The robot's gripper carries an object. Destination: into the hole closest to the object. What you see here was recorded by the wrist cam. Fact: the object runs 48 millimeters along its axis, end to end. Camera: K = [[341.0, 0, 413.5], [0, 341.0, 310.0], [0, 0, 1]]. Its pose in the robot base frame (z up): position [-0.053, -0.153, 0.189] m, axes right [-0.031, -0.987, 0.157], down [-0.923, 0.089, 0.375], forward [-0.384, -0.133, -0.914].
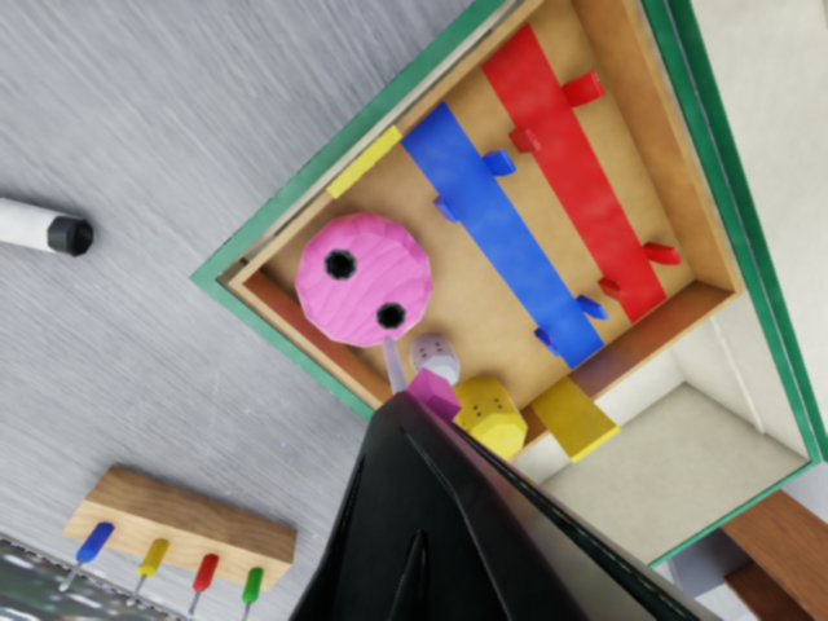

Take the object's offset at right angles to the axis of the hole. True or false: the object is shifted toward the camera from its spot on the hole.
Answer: False
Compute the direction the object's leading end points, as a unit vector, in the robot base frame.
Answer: [-0.02, 0.03, -1.00]
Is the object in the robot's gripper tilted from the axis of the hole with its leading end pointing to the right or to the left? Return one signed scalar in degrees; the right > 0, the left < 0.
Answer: -2
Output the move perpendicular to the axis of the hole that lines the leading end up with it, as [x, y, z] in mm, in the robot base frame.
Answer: [3.6, -2.4, 0.0]
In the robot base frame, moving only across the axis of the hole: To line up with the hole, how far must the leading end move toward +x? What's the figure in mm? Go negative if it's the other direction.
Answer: 3.6
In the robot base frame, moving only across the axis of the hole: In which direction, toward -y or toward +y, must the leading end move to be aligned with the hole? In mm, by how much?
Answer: -y, 2.4 mm
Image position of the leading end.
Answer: [386, 337]
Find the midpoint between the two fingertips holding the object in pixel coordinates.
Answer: [429, 400]
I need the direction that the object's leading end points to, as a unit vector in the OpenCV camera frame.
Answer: [-0.19, -0.35, 0.92]
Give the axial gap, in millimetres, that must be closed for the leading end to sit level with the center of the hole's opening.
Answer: 8.3 mm
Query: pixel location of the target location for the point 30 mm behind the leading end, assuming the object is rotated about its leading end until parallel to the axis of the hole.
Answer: [397, 393]
